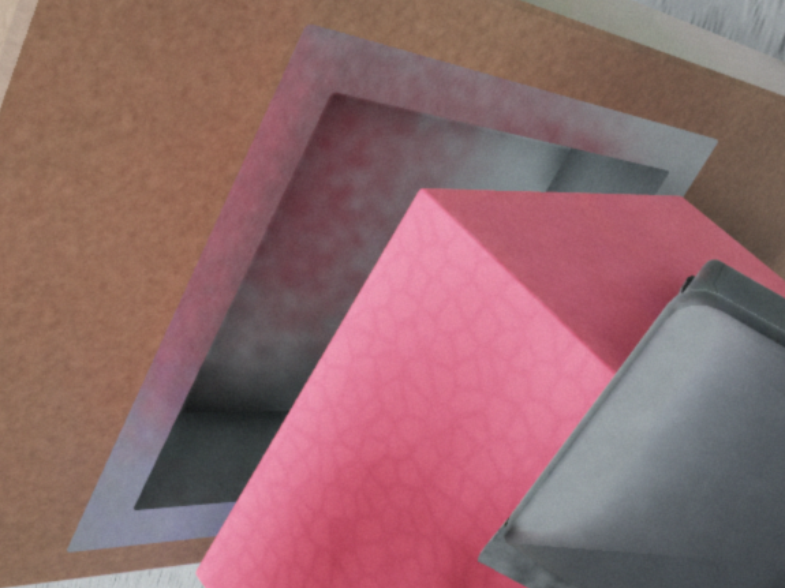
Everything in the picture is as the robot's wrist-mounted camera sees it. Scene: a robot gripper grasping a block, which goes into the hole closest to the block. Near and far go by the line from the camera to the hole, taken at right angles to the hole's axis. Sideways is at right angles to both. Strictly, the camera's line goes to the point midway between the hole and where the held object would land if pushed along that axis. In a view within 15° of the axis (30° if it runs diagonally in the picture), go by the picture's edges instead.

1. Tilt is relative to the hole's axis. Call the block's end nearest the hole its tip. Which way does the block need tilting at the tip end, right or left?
Right

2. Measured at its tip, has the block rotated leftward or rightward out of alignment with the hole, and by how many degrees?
Leftward, 3°

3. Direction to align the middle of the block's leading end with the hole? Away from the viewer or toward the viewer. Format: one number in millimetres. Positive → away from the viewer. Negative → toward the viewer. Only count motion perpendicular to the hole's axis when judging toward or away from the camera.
+0.4

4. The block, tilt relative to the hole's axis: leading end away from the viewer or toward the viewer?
toward
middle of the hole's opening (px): (420, 329)
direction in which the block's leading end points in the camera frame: [-0.63, -0.62, 0.47]
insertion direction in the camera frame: [-0.53, -0.57, 0.63]
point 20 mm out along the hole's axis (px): (501, 426)
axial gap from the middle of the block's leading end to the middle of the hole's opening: 9.2 mm
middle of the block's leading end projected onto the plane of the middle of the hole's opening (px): (421, 325)
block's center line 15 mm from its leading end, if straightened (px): (522, 445)
